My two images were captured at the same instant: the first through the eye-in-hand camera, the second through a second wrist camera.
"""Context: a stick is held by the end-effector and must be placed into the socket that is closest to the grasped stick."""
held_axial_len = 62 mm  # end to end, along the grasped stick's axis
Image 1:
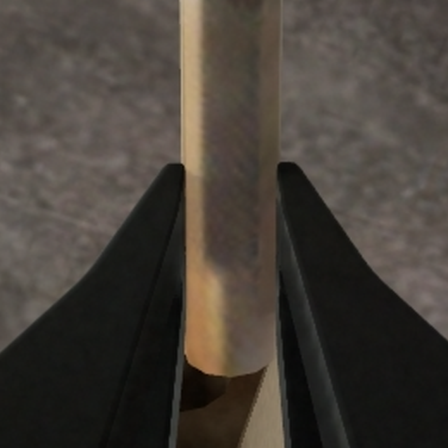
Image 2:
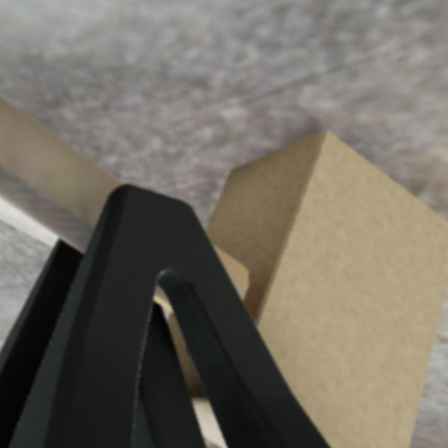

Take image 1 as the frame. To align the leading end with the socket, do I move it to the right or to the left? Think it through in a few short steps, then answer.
Leading end at [230, 348], socket at [176, 376]
Gap along the axis ≈ 5.0 mm
Pushed straight in, it lands at [231, 378]
Its miss has a component of 54.7 px to the right
Scale that way ≈ 6.72 px/mm
Offset = 54.7 / 6.72 = 8.1 mm
=> left
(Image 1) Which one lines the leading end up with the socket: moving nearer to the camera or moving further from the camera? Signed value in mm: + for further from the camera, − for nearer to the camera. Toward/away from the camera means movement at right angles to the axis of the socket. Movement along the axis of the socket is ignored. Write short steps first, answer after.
Image 1: leading end at [230, 348], socket at [176, 376]
Image 2: leading end at [221, 298], socket at [214, 321]
Let g be the gap along the axis, d the offset away from image 1's camera, and s the offset to the right in image 1
s ≈ 8.1 mm
In image 1 it looks 3.3 mm out along the axis: 0.82 g + 0.57 d - 0.02 s = 3.3
In image 2 it looks -4.2 mm across the axis (down is positive): -0.78 d - 0.62 s = -4.2
Solving: g = 5.0 mm, d = -1.1 mm
=> 1.1
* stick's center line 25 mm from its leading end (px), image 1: [230, 188]
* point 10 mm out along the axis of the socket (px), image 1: [175, 315]
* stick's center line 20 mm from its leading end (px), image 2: [131, 237]
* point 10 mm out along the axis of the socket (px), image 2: [172, 294]
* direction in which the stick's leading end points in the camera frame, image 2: [0.81, 0.55, 0.21]
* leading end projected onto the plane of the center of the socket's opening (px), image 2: [243, 312]
